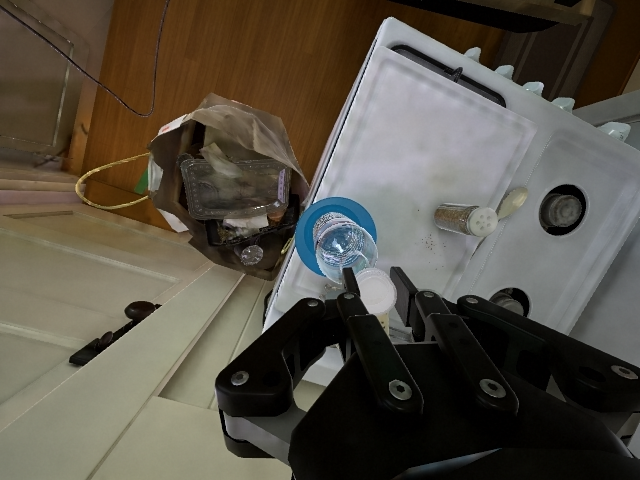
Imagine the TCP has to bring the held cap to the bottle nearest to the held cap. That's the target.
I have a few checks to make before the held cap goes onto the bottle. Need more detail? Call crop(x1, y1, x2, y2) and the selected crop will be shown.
crop(320, 220, 420, 320)
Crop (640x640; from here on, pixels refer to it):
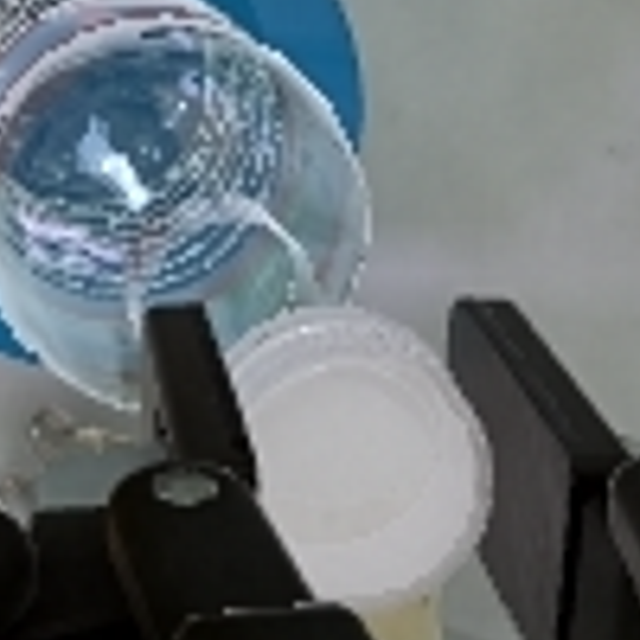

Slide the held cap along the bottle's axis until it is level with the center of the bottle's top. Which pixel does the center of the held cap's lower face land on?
(241, 315)

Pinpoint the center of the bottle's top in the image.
(231, 311)

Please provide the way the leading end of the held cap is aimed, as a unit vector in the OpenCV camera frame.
[0.01, -0.15, 0.99]

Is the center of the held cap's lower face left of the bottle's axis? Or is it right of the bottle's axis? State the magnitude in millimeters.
1 mm right

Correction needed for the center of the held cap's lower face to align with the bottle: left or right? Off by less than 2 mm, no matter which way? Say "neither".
neither

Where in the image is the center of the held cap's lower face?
(327, 436)

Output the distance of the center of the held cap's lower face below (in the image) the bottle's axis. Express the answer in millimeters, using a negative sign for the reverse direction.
1

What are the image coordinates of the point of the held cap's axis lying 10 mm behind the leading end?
(346, 470)

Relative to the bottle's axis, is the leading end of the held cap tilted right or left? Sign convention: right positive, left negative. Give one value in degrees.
4
